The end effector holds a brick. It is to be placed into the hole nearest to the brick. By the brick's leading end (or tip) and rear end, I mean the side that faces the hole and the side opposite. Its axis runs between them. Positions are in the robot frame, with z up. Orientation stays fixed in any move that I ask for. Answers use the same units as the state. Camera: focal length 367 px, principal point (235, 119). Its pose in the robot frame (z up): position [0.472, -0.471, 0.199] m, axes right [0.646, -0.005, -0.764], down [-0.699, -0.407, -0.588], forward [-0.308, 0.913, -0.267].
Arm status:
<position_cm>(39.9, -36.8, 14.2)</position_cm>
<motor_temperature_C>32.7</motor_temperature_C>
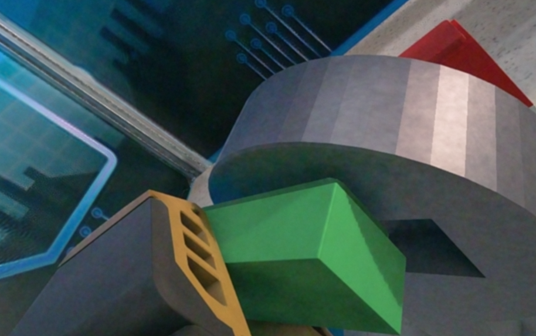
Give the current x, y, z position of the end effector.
(39.9, -36.8, 14.2)

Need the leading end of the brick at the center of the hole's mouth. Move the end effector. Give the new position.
(40.5, -36.5, 11.2)
